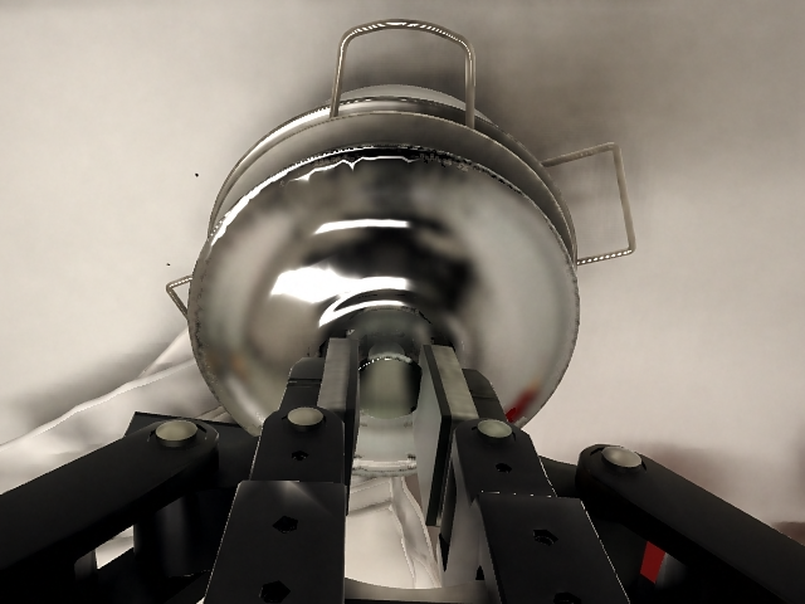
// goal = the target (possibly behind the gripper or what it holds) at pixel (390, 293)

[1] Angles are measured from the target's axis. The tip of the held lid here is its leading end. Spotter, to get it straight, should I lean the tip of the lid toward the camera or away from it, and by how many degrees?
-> Toward the camera, 6°
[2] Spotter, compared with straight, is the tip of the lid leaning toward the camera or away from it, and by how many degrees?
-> Away from the camera, 6°
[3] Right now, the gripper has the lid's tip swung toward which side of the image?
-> Left
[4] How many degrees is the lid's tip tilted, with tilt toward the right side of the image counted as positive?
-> -3°
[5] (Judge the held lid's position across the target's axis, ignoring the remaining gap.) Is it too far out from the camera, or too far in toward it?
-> Too far out from the camera, 1.4 mm.
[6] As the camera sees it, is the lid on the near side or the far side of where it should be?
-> the far side
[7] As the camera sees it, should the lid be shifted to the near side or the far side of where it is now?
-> the near side
